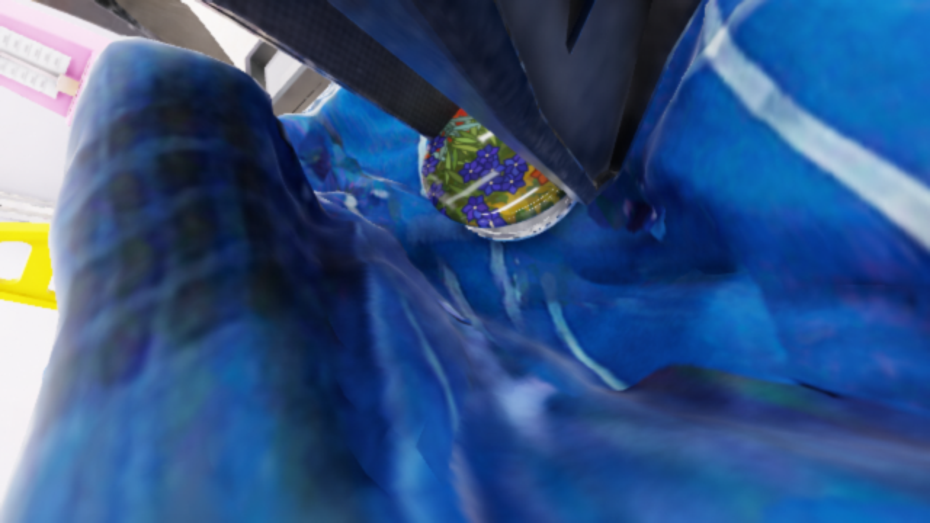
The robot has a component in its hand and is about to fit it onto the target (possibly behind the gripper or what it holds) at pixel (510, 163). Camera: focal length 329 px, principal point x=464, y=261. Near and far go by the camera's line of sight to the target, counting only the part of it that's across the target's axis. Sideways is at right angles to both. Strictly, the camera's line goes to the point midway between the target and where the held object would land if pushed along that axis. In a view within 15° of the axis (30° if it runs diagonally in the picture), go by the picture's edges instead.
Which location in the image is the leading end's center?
x=502, y=152
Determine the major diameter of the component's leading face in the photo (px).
181 px
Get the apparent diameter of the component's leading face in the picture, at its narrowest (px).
129 px
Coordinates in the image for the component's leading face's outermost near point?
x=556, y=205
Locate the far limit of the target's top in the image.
x=470, y=121
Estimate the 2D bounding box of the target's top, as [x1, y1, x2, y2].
[446, 90, 593, 239]
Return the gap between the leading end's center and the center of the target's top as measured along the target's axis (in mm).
6.5 mm
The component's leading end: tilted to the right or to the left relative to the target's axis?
left
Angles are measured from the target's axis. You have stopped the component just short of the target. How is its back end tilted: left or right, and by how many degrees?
Right, 14°
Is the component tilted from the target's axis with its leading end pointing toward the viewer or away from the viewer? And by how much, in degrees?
toward, 5°
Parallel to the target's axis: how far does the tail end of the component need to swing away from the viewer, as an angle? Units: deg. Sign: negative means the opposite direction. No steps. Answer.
-5
